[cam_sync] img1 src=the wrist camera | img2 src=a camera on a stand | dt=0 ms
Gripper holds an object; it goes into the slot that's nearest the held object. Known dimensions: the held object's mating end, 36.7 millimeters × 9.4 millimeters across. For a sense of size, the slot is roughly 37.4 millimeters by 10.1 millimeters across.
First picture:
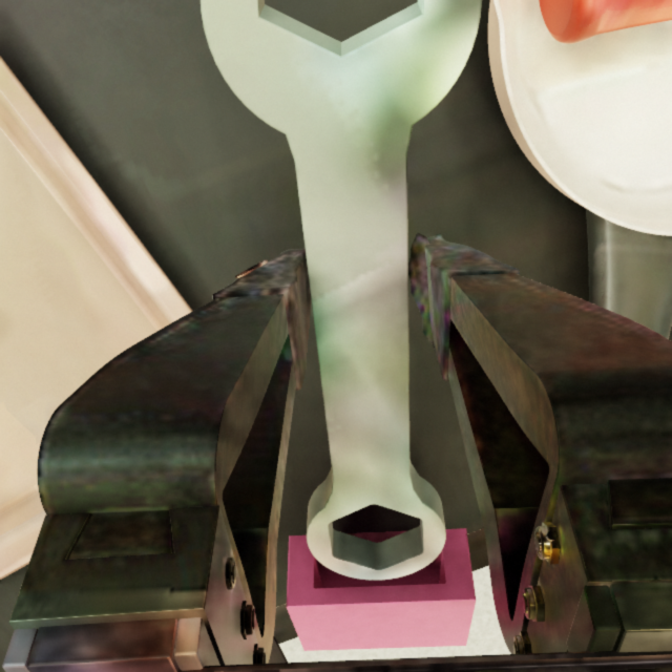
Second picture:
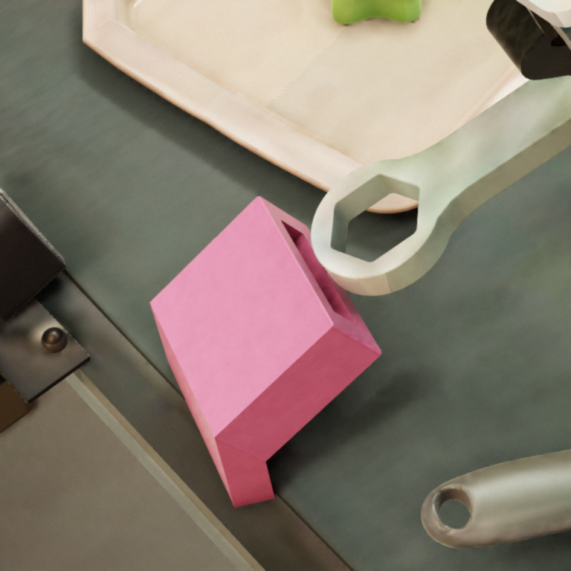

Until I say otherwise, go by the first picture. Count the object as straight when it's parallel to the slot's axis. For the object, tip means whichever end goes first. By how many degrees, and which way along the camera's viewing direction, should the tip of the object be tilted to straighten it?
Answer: 13.8° away from the camera

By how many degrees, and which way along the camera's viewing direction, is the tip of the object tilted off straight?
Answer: 13.8° toward the camera

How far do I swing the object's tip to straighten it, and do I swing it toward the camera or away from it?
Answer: 13.8°, away from the camera
